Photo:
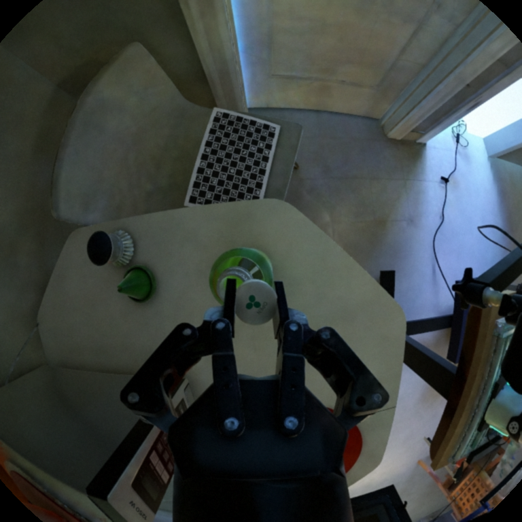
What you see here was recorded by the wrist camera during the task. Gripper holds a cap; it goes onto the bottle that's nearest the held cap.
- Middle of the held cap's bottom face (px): [254, 299]
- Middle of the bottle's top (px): [232, 288]
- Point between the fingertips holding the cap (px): [254, 289]
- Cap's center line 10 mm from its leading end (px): [255, 302]
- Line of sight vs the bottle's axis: 13°
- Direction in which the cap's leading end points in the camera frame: [-0.09, 0.00, 1.00]
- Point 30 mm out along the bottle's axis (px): [224, 296]
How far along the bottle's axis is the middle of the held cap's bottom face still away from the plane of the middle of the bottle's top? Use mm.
Hard to tell from nearly end-on: roughly 6 to 25 mm. A side view would settle it.
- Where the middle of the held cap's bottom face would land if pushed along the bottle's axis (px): [255, 296]
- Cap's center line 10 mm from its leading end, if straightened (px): [253, 302]
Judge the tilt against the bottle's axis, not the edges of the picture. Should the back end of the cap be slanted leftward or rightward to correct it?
It should be slanted leftward.
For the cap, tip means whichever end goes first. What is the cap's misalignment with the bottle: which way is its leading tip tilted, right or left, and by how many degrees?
Left, 7 degrees
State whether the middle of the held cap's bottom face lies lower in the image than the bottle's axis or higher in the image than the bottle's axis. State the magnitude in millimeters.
Lower, 5.7 mm
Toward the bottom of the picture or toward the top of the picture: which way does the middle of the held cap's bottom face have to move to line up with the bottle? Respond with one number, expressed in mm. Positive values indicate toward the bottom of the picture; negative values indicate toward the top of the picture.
-5.7
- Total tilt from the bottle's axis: 7°
